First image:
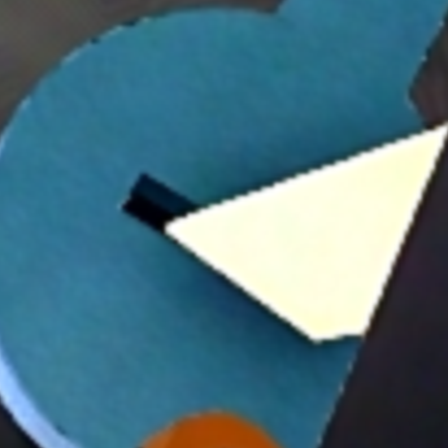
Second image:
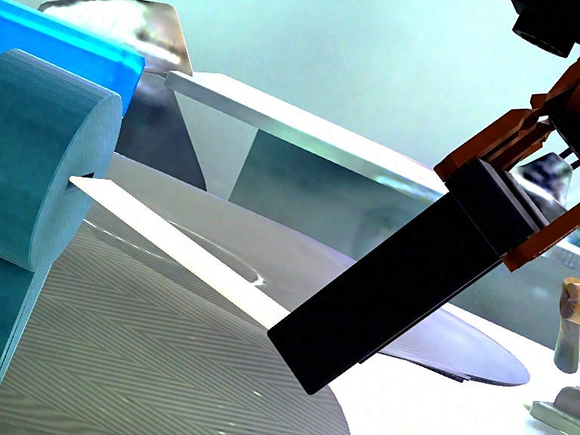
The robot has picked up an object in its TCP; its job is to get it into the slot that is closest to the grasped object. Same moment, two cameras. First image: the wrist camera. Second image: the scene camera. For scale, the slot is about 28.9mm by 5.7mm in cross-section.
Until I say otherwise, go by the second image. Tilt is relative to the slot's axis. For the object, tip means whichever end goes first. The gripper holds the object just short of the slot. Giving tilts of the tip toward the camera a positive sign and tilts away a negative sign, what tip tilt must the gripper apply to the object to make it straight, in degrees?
+13°
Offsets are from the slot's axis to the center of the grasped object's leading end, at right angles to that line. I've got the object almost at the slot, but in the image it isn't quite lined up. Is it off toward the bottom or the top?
top
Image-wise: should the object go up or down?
Down
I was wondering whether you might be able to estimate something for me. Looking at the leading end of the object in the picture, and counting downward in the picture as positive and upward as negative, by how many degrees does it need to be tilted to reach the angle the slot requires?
+11°
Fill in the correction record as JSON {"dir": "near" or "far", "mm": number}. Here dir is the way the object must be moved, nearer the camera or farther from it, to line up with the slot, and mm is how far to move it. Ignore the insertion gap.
{"dir": "far", "mm": 4.4}
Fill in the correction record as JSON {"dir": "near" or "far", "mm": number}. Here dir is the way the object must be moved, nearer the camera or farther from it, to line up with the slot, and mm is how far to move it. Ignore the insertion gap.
{"dir": "far", "mm": 4.4}
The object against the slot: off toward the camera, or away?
toward the camera
